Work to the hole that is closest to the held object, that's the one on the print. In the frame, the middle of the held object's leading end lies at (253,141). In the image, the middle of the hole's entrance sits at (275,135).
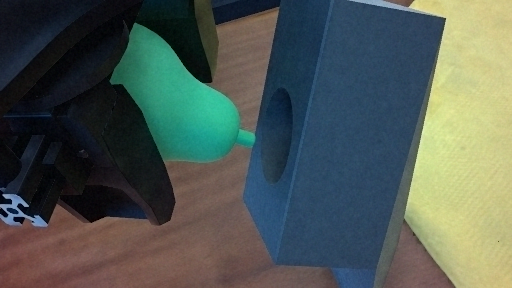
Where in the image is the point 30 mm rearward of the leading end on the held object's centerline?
(156,111)

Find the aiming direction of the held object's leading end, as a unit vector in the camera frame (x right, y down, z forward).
[0.89, 0.27, 0.37]

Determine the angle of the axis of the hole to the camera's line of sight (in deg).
72 degrees

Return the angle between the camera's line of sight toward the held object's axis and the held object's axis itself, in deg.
68 degrees

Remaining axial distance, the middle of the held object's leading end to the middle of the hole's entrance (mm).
3.2 mm

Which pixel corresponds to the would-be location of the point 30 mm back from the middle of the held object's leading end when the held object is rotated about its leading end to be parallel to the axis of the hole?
(151,130)

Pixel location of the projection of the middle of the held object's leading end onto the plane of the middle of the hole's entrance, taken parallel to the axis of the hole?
(263,142)

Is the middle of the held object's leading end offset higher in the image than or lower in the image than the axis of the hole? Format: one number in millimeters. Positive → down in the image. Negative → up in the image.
2.2

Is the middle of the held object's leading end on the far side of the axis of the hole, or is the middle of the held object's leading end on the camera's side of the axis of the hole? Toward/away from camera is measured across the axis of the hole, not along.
far side

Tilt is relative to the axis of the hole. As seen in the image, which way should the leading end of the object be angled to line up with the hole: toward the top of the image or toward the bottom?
top

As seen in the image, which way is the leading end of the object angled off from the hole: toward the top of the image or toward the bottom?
bottom

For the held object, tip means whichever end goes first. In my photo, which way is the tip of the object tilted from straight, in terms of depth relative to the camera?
Away from the camera

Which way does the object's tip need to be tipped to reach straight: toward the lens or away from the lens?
Toward the lens, by 6°.

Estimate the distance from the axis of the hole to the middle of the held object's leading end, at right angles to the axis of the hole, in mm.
11.3 mm
